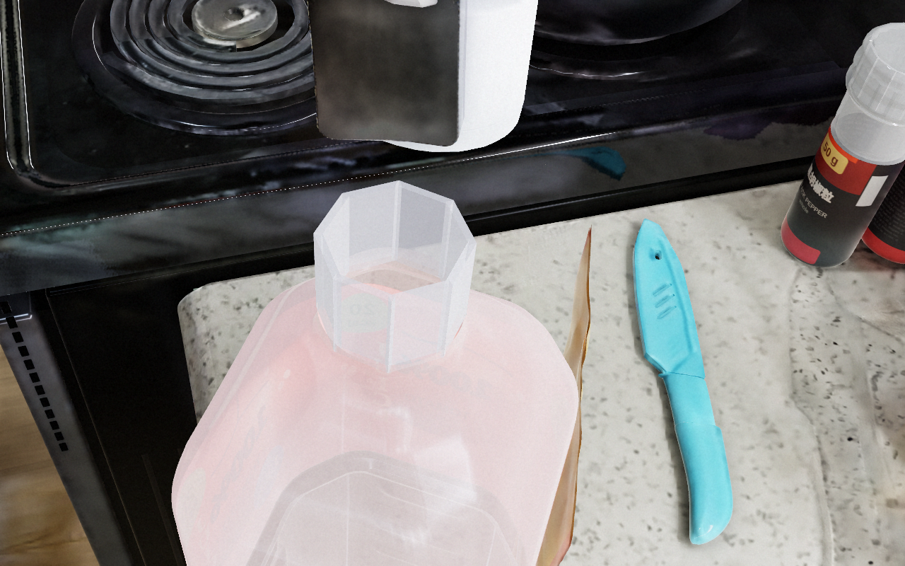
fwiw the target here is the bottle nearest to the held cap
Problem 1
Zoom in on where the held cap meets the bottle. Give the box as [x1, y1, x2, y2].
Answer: [240, 10, 640, 410]
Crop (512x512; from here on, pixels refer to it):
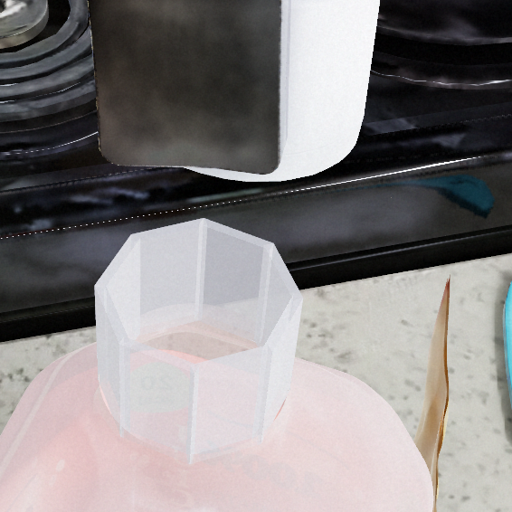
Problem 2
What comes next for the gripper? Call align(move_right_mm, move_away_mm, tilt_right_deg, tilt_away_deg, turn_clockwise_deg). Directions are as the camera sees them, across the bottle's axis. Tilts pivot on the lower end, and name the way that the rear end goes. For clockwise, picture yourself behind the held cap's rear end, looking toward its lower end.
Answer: align(-3.3, -17.2, -4, -8, 0)
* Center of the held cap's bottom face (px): [236, 109]
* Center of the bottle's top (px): [199, 292]
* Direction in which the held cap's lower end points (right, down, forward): [-0.15, 0.73, 0.67]
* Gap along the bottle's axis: 16.9 mm
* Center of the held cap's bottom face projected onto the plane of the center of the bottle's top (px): [229, 202]
